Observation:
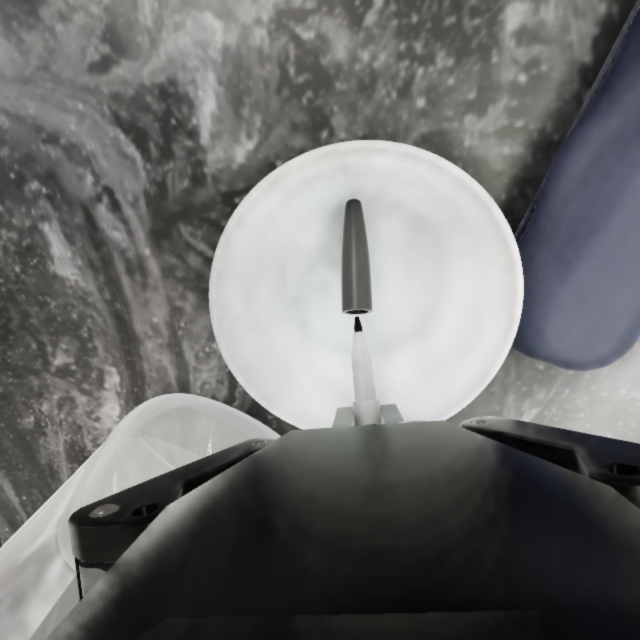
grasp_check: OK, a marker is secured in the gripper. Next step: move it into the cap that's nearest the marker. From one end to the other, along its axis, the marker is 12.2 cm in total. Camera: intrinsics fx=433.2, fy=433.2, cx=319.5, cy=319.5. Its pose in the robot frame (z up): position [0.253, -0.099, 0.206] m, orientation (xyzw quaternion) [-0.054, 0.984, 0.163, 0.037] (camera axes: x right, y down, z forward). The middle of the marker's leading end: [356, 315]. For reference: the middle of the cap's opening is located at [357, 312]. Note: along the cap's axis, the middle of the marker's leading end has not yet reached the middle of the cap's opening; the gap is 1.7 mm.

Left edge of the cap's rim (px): [345, 312]
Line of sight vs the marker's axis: 79°
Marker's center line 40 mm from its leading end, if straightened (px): [360, 413]
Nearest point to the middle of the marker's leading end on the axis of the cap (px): [357, 315]
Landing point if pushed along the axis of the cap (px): [356, 312]

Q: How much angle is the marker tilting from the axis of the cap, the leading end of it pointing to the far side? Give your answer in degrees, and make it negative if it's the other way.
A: 1

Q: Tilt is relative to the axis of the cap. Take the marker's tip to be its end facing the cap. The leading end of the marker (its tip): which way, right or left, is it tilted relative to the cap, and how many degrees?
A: Left, 4°

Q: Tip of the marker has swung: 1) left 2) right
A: 1

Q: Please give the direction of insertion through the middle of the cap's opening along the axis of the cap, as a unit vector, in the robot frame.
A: [0.15, -0.87, -0.46]

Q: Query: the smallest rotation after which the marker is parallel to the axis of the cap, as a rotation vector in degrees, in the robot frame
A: [-1, 2, -4]

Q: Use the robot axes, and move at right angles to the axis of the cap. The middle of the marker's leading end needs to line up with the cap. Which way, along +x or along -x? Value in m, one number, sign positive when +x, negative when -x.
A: -0.0002

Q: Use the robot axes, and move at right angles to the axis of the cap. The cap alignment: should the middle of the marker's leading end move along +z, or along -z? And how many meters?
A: Unclear from this view: probably between 0.0070 m -z and 0.0050 m +z. A closer look or another angle would help.

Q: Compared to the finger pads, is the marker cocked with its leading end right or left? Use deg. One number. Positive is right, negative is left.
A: 1
